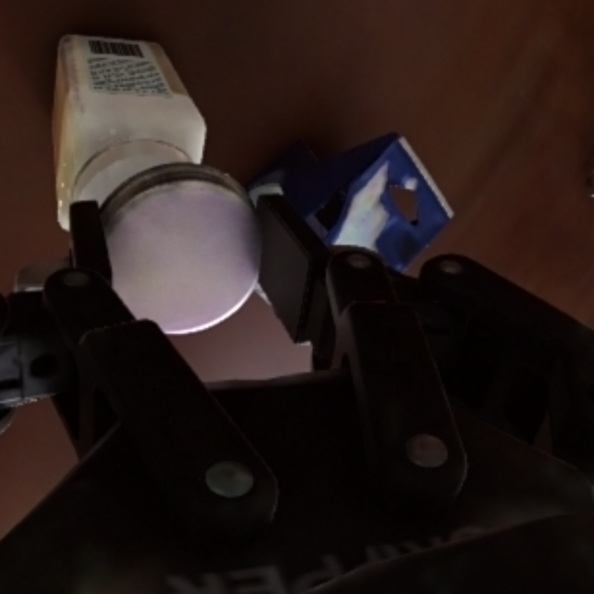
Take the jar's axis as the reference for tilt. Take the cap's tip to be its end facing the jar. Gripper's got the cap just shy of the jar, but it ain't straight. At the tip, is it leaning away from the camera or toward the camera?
Away
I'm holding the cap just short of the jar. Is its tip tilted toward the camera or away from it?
Away from the camera.
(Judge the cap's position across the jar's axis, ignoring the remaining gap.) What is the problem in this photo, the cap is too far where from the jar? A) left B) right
B
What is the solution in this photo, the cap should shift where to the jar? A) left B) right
A
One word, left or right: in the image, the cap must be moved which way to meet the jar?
left
